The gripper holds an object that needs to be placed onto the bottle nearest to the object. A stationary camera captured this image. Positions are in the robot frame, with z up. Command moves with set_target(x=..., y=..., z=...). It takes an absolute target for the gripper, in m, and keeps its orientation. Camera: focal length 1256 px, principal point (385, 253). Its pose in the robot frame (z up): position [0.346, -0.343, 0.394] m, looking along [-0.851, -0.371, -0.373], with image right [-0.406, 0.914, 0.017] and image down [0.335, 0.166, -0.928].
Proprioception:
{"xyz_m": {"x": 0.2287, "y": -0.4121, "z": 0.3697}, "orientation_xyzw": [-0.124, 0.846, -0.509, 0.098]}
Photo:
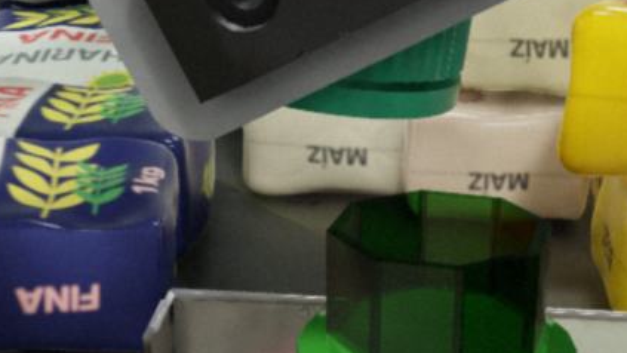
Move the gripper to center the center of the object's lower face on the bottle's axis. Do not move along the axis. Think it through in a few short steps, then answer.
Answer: Now at {"x": 0.2287, "y": -0.4121, "z": 0.3697}
Move by {"x": -0.0057, "y": 0.0131, "z": 0.0000}
x: 0.2287 - 0.0057 = 0.2230
y: -0.4121 + 0.0131 = -0.3990
z: 0.3697 + 0.0000 = 0.3697
Final answer: set_target(x=0.2230, y=-0.3990, z=0.3697)
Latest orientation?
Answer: [-0.124, 0.846, -0.509, 0.098]
